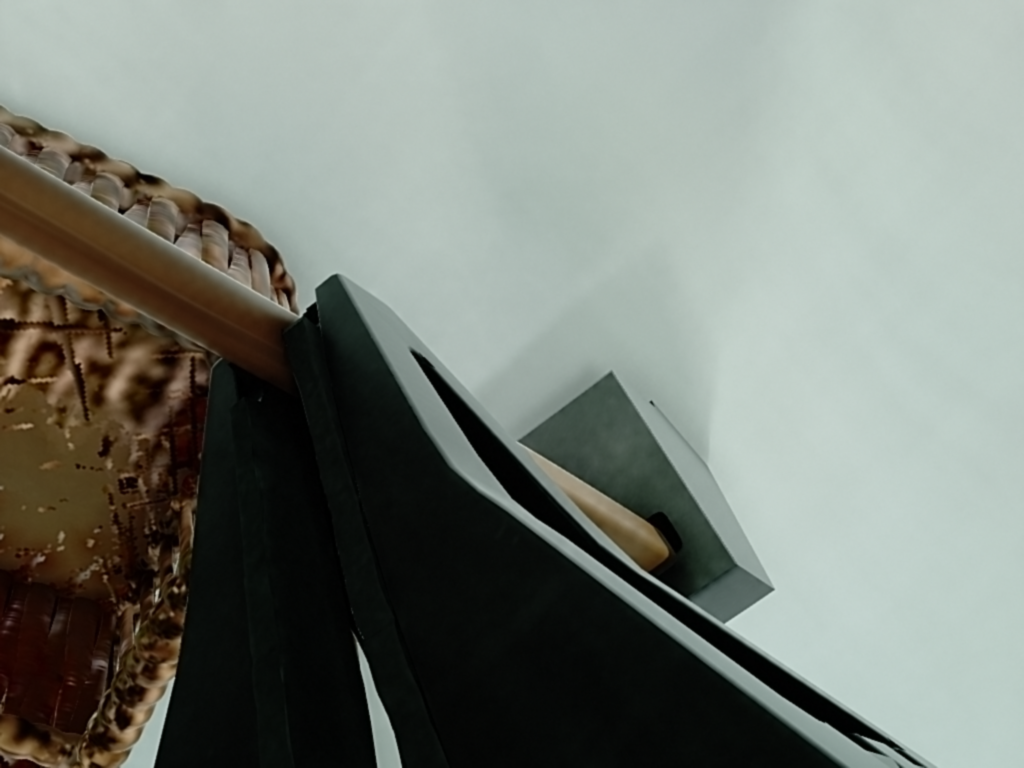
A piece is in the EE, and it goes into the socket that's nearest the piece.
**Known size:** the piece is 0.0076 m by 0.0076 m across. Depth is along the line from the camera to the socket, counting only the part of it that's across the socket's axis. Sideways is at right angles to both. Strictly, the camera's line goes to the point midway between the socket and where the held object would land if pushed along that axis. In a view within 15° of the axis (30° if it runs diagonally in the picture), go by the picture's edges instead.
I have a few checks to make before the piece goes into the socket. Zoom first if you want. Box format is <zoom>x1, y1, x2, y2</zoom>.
<zoom>550, 480, 740, 670</zoom>
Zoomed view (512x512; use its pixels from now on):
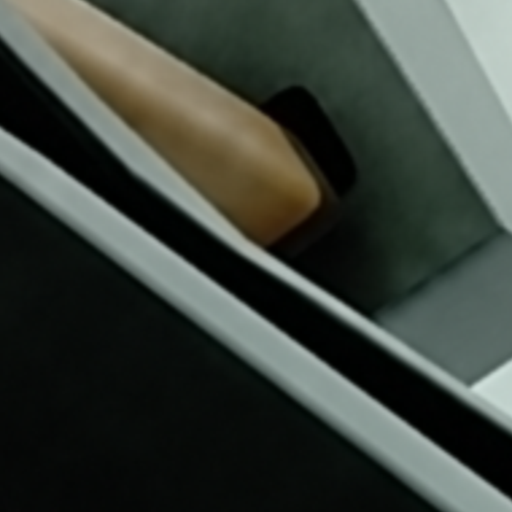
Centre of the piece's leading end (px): [276, 205]
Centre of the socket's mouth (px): [281, 162]
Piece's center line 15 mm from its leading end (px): [194, 158]
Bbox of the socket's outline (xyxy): [201, 76, 365, 249]
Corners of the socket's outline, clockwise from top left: [201, 147], [301, 76], [365, 178], [262, 249]
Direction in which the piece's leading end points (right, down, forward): [0.43, 0.31, 0.85]
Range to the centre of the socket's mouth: 21.1 cm
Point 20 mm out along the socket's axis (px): [167, 93]
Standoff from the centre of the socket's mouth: 3.5 mm
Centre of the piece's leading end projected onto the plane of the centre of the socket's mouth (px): [295, 215]
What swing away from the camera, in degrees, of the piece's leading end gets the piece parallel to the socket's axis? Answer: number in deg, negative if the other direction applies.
-1
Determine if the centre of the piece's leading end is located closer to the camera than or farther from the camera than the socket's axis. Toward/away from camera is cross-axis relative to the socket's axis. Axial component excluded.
Closer
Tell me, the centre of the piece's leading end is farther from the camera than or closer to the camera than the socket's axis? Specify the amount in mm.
Closer, 2.6 mm
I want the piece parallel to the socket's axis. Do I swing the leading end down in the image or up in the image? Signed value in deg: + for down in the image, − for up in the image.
0
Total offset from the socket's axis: 3.6 mm
